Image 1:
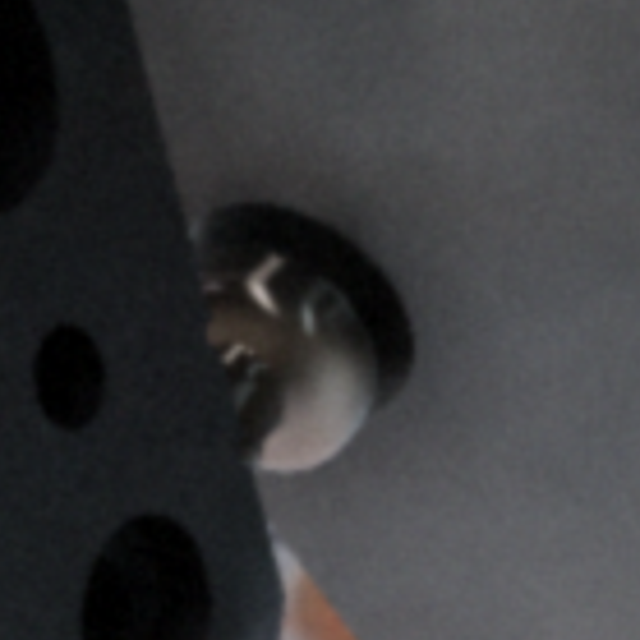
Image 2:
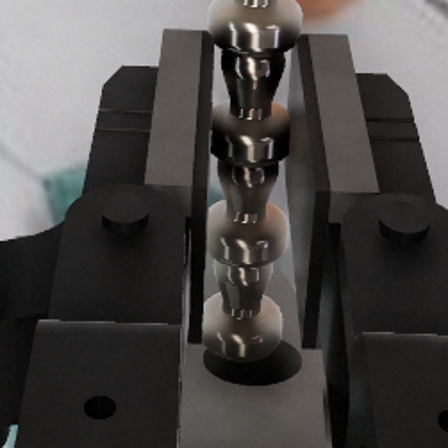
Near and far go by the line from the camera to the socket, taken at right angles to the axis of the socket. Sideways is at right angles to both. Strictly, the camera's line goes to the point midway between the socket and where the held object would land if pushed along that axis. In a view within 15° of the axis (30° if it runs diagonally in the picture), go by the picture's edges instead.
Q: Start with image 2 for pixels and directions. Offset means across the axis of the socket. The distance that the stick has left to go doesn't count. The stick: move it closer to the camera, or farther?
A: Farther
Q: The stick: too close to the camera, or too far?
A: Too close
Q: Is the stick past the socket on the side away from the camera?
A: No
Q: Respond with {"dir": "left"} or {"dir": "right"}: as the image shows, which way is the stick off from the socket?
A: {"dir": "left"}
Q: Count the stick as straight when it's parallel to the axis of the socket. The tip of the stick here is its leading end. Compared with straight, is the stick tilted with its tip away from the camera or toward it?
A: It's tilted with its tip away from the camera.
